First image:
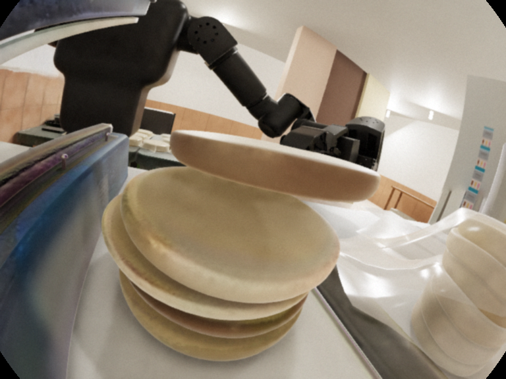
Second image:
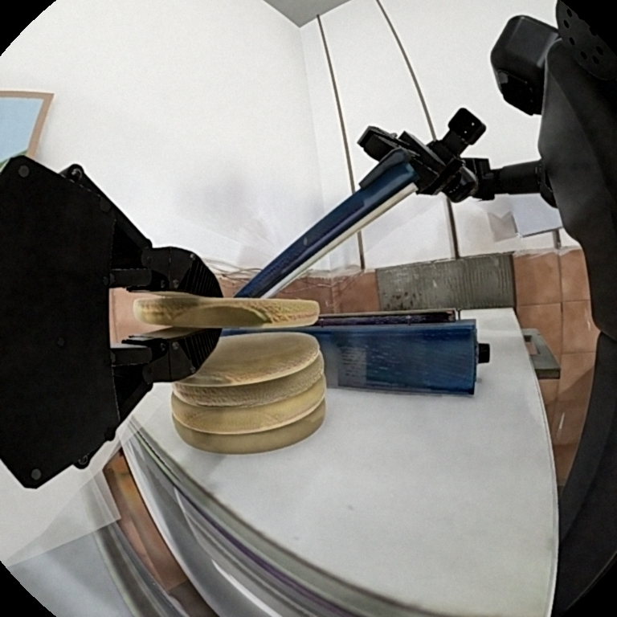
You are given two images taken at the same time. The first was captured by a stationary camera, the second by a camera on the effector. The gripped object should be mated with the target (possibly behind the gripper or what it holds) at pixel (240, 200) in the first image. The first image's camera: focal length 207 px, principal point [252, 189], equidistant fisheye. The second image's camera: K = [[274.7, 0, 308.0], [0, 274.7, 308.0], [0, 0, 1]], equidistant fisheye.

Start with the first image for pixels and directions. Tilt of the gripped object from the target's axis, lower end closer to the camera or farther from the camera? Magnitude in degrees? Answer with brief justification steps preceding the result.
If it were straight, the gripped object would be seen about 81° from end-on
It's seen about 82° from end-on
Its top leans 82 - 81 = 1° farther from the camera, so its lower end points closer to the camera
So: 1° closer
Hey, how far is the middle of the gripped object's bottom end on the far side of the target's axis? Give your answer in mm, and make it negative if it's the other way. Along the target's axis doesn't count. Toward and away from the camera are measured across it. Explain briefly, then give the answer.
The first image: lower end at [269, 166], target at [240, 200]
The second image: lower end at [223, 320], target at [236, 344]
Let g be the gap along the axis, d the offset away from the first image's camera, and s the offset to the right in the first image
s ≈ 12.1 mm
In the first image it looks 30.8 mm out along the axis: 0.94 g + 0.34 d - 0.02 s = 30.8
In the second image it looks 20.5 mm out along the axis: 0.99 g - 0.15 d - 0.03 s = 20.5
Solving: g = 24.6 mm, d = 23.3 mm
So: +23.3
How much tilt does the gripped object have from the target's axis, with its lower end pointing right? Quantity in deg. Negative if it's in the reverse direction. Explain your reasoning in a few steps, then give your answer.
Lower end at [269, 166]
10 mm back along its center line: [271, 153]
If it were straight, that would be at [273, 154]
The difference has a component of 1.6 px left
At about 1.35 px/mm, that's 1.6 / 1.35 = 1.2 mm
Its top leans asin(1.2 / 10) = 7° that way, so its lower end points right
So: +7
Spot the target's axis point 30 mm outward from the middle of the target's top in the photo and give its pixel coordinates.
[253, 158]
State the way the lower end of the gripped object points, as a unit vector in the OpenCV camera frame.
[-0.18, 0.95, 0.26]
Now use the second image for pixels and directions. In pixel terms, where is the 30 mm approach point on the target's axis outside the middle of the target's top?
[232, 312]
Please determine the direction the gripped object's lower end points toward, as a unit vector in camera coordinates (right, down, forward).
[-0.02, 1.00, 0.01]
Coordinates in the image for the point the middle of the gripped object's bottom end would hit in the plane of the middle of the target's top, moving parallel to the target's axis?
[227, 350]
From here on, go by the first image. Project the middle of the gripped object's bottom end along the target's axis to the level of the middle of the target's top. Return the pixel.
[259, 196]
